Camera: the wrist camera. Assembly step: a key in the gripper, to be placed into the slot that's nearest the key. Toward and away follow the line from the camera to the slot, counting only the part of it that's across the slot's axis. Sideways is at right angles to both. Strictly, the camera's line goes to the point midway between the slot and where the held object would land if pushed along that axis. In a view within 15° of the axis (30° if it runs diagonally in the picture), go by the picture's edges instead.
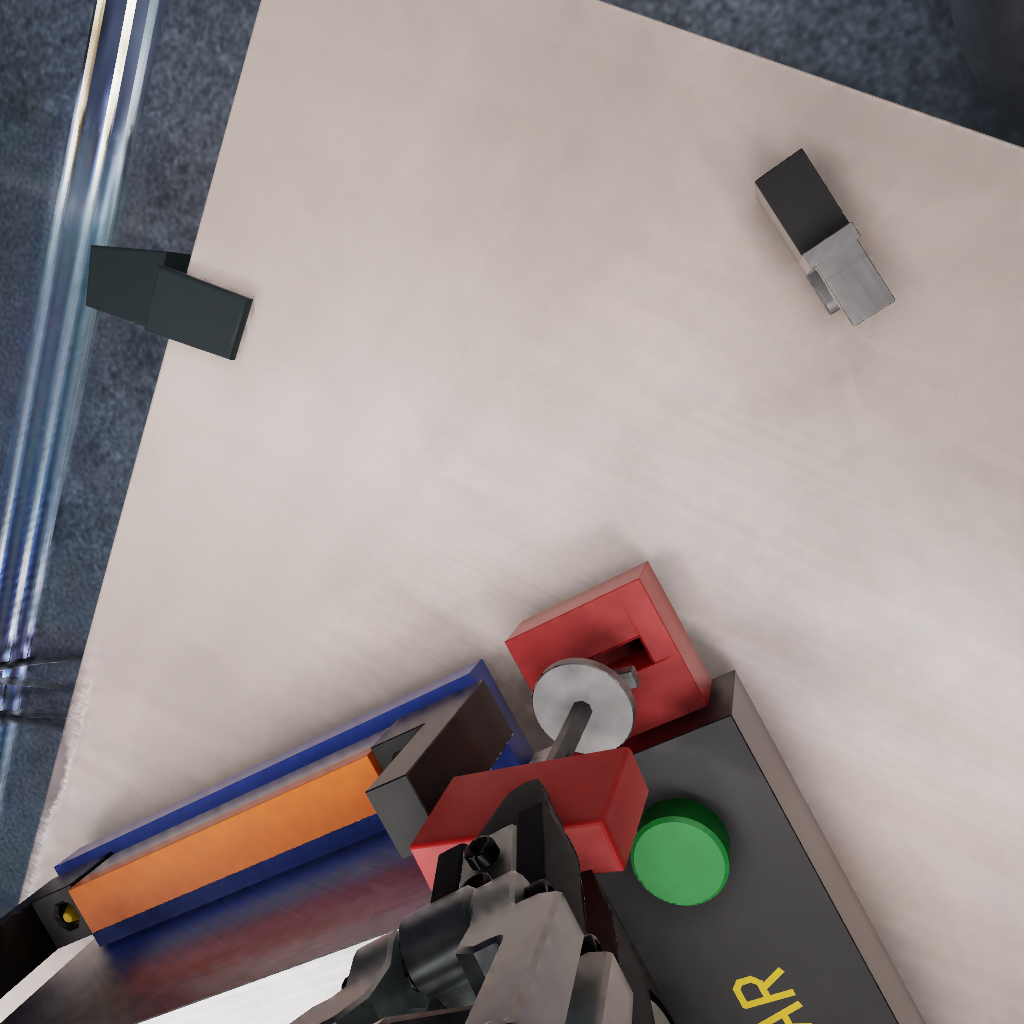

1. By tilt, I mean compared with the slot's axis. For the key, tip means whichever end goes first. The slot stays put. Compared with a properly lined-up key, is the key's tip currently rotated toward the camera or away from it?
The tip is rotated 10° toward the camera.
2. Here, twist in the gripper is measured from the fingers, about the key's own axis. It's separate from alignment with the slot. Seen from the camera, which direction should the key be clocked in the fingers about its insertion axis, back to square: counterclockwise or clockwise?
counterclockwise
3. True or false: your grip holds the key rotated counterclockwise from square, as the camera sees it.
False
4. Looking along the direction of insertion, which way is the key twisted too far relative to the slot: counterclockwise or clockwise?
clockwise
